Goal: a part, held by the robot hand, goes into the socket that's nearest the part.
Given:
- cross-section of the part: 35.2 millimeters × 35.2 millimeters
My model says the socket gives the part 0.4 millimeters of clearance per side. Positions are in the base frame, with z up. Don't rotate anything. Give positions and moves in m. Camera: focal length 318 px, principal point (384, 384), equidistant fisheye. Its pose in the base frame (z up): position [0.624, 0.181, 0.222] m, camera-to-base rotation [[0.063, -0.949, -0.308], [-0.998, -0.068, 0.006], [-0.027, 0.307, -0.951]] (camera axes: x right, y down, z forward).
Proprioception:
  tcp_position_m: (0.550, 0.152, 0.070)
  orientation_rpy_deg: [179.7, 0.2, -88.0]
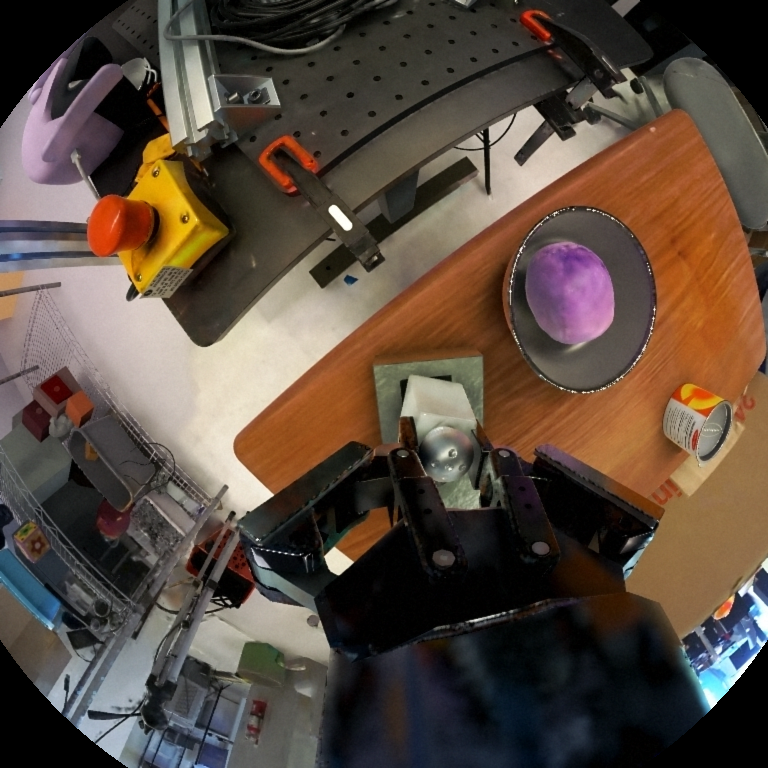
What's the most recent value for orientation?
[179.7, 0.2, -88.0]
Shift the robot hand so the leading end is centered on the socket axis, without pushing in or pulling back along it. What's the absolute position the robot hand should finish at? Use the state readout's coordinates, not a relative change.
(0.550, 0.152, 0.070)
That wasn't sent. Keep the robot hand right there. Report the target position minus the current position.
(0.000, 0.000, 0.000)
